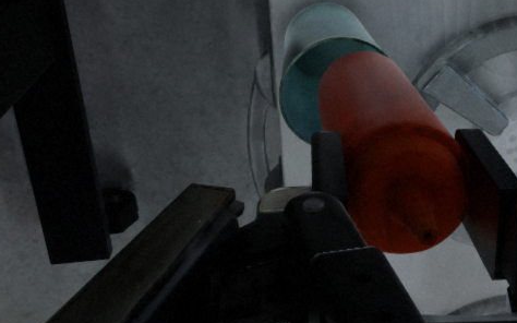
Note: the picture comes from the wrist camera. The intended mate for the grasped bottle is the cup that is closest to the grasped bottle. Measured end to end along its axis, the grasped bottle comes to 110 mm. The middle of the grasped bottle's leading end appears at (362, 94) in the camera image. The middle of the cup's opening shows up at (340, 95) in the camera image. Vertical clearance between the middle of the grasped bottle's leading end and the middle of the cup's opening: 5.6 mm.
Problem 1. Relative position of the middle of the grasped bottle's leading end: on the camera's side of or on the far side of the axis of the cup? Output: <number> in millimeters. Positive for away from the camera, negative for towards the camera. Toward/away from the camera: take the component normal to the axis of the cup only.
-0.3

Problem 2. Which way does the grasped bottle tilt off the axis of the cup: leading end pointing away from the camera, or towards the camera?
Away

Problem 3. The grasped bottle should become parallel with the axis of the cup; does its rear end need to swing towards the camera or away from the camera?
Away

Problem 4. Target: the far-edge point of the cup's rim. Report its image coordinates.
(356, 145)

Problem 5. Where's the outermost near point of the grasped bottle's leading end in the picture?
(349, 52)

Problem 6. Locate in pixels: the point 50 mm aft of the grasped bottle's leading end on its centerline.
(383, 141)

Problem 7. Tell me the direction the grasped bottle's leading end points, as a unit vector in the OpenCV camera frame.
[-0.06, -0.23, 0.97]

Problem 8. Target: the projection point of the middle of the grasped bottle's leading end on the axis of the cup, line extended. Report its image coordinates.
(342, 101)

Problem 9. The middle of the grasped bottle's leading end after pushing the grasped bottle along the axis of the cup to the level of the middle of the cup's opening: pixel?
(360, 88)

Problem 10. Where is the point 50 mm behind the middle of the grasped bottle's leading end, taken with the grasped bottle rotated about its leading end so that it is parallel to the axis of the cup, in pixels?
(386, 159)
